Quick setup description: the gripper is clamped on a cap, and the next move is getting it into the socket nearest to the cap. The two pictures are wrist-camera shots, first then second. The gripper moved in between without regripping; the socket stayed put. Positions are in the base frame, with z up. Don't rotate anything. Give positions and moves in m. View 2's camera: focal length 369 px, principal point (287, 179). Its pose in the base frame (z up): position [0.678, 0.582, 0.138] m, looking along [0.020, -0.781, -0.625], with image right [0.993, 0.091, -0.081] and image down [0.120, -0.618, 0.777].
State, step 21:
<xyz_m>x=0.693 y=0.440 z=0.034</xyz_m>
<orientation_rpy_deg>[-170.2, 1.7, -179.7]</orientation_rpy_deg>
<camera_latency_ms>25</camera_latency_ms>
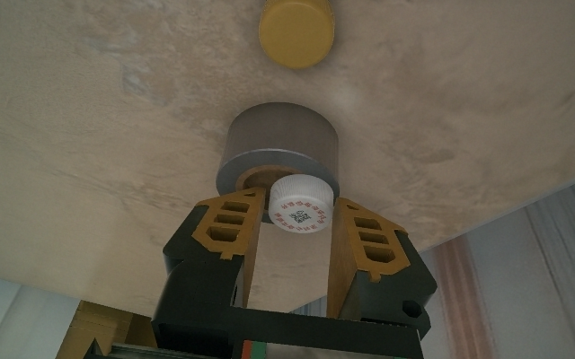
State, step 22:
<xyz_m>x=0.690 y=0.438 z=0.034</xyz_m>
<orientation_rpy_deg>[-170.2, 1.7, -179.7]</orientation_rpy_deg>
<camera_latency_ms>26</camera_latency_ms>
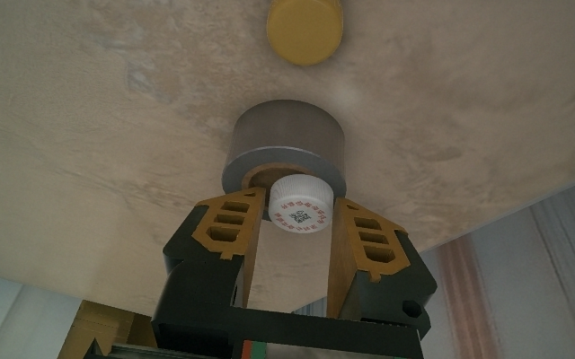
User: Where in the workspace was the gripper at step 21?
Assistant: x=0.693 y=0.440 z=0.034
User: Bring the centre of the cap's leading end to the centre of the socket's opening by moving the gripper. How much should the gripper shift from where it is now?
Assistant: x=-0.009 y=0.001 z=-0.001
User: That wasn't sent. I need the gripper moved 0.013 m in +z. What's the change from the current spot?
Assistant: x=0.000 y=0.000 z=0.013
